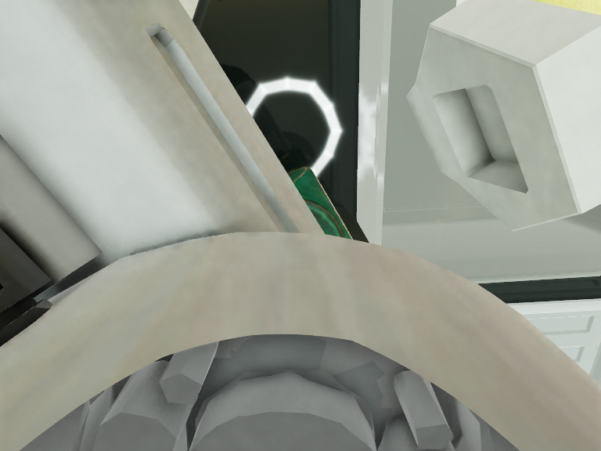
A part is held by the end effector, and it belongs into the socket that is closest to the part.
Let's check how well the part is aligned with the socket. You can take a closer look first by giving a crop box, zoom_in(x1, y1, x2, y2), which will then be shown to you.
zoom_in(210, 10, 560, 360)
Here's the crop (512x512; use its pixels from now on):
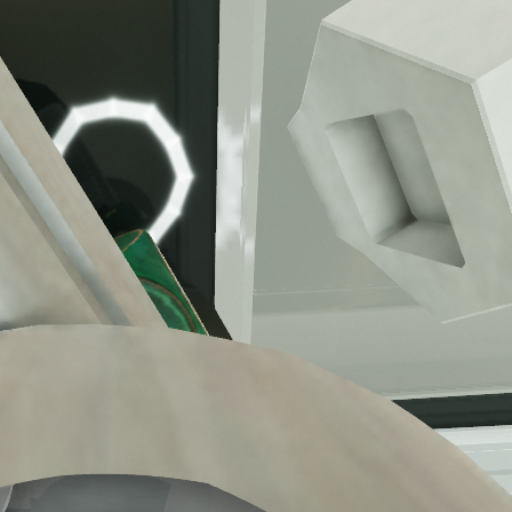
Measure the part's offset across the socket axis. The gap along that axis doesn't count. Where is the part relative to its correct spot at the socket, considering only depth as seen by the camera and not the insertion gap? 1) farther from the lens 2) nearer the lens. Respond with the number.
2
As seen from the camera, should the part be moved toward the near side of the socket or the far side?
far
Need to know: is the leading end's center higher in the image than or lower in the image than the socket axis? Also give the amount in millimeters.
Higher, 6.3 mm
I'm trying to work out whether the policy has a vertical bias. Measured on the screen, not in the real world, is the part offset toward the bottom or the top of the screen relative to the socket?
Top
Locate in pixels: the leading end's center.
(181, 288)
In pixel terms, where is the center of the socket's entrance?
(386, 189)
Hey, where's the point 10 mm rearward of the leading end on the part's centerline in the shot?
(157, 302)
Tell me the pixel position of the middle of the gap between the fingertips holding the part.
(126, 317)
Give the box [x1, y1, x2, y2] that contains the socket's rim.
[322, 106, 468, 270]
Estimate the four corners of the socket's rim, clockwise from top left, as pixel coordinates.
(322, 124), (409, 106), (468, 270), (372, 242)
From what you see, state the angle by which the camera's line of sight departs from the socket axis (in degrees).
65 degrees
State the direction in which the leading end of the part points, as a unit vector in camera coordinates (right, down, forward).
[0.85, -0.50, -0.13]
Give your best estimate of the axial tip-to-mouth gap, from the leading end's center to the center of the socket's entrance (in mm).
77.0 mm
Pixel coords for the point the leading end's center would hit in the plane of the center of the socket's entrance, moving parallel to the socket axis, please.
(385, 168)
